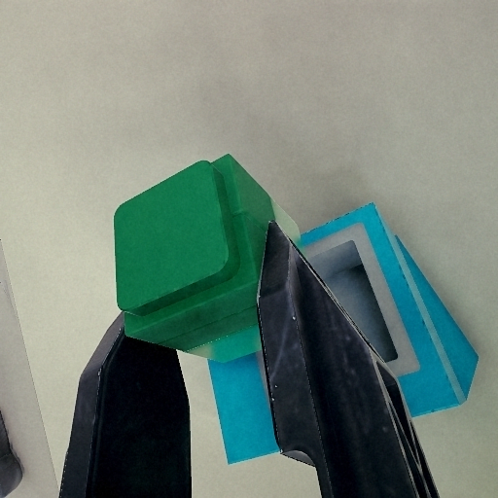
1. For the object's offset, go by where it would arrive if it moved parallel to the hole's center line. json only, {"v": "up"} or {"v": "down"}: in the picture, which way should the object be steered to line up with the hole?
{"v": "down"}
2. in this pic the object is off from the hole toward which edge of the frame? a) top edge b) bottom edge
a
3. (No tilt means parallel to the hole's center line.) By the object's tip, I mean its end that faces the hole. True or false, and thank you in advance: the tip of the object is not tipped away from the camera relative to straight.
True
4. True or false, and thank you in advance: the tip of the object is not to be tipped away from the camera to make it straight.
False
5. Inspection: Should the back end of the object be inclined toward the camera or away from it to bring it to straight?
The back end should be inclined 2° toward the camera.
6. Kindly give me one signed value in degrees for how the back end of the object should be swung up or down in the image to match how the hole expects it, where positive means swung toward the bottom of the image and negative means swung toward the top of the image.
+5°
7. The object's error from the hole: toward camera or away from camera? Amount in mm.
Away from camera, 10.8 mm.
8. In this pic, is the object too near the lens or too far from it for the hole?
Too far
